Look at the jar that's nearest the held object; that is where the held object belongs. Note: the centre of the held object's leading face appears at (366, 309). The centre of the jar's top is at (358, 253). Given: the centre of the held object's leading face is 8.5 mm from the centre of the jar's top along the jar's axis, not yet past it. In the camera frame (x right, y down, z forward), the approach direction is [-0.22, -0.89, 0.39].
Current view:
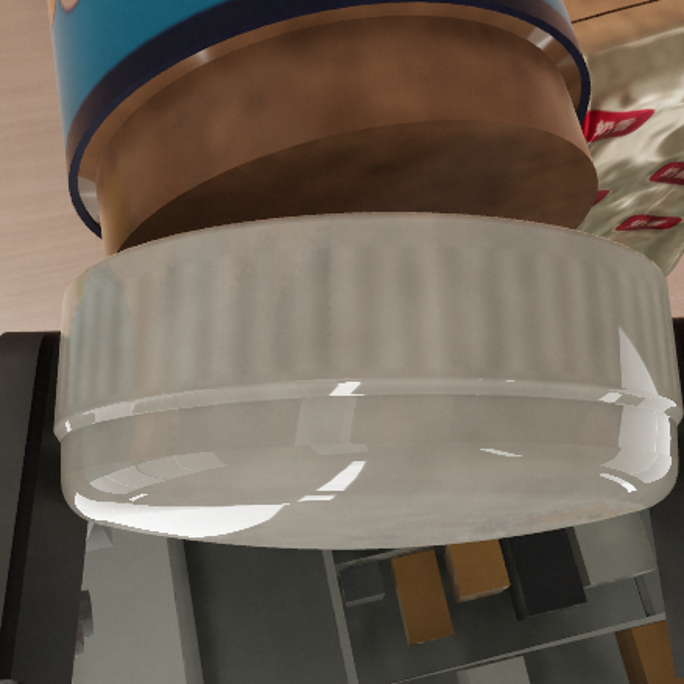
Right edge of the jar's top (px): (598, 196)
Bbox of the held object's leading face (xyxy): [65, 209, 665, 366]
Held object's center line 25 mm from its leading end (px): (371, 524)
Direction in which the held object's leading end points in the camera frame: [-0.03, -0.95, 0.31]
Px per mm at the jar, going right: 7.9
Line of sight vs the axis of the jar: 67°
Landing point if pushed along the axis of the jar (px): (351, 246)

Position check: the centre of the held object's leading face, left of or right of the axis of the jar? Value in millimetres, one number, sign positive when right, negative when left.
-0.7

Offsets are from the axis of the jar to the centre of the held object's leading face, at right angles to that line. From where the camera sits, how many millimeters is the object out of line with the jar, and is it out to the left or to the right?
0.7 mm, to the left

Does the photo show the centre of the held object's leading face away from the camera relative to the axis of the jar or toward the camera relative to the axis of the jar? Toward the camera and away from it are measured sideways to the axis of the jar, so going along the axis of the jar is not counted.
Toward

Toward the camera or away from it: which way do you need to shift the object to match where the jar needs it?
Away

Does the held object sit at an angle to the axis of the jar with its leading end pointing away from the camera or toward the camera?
Toward
